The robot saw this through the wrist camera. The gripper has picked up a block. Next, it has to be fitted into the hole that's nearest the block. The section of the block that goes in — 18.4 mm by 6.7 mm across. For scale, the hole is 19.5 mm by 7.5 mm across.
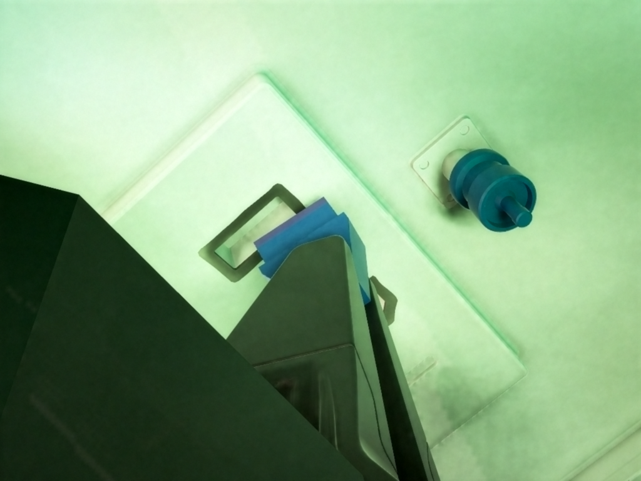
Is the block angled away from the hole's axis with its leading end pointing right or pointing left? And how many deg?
left, 5°
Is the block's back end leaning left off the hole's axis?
no
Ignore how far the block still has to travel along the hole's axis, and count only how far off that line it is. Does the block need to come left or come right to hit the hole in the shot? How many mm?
Left, 8 mm
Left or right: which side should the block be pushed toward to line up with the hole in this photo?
left
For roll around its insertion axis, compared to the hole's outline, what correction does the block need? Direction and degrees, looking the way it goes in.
Counterclockwise 10°
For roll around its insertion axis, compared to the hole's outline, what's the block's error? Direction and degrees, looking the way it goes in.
Clockwise 10°
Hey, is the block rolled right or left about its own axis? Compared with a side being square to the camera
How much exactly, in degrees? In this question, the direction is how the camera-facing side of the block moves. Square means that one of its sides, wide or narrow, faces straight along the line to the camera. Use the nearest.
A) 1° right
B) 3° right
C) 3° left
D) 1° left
C
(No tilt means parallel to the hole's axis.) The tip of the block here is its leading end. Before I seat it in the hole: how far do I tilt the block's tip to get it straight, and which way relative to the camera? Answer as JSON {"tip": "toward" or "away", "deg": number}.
{"tip": "away", "deg": 9}
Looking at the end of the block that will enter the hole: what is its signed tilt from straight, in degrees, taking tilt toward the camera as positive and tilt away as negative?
9°
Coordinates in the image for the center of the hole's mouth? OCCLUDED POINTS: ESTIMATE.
[255, 234]
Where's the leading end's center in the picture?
[294, 228]
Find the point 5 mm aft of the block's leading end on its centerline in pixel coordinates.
[302, 241]
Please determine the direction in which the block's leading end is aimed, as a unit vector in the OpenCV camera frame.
[-0.36, -0.56, 0.74]
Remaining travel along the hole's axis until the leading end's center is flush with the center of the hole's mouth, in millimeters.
4 mm
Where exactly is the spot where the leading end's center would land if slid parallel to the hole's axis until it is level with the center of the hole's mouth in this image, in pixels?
[291, 221]
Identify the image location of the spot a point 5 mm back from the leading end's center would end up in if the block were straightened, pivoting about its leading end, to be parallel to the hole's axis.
[299, 239]
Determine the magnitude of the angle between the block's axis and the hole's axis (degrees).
11°
